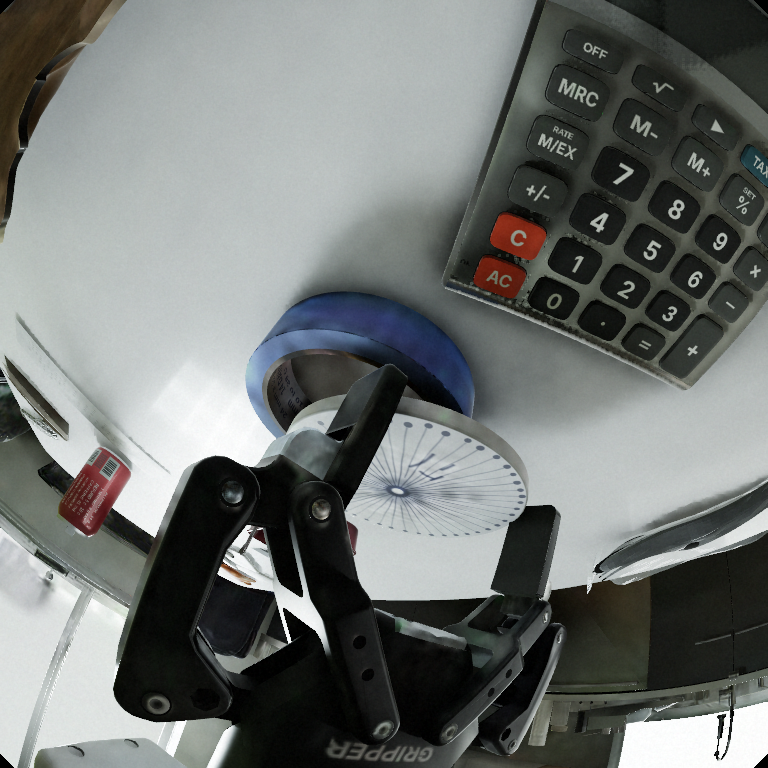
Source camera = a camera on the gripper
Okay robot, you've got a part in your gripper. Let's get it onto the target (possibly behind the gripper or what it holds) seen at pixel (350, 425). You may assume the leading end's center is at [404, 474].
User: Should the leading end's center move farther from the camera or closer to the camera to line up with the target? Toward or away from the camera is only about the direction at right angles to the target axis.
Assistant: Closer
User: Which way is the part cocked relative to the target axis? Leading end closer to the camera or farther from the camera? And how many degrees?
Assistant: 2° closer
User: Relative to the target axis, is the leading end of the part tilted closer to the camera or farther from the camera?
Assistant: Closer
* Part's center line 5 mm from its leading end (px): [401, 484]
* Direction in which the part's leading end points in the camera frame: [0.27, -0.71, 0.65]
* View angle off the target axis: 55°
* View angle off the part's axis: 62°
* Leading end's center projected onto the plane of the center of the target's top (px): [409, 459]
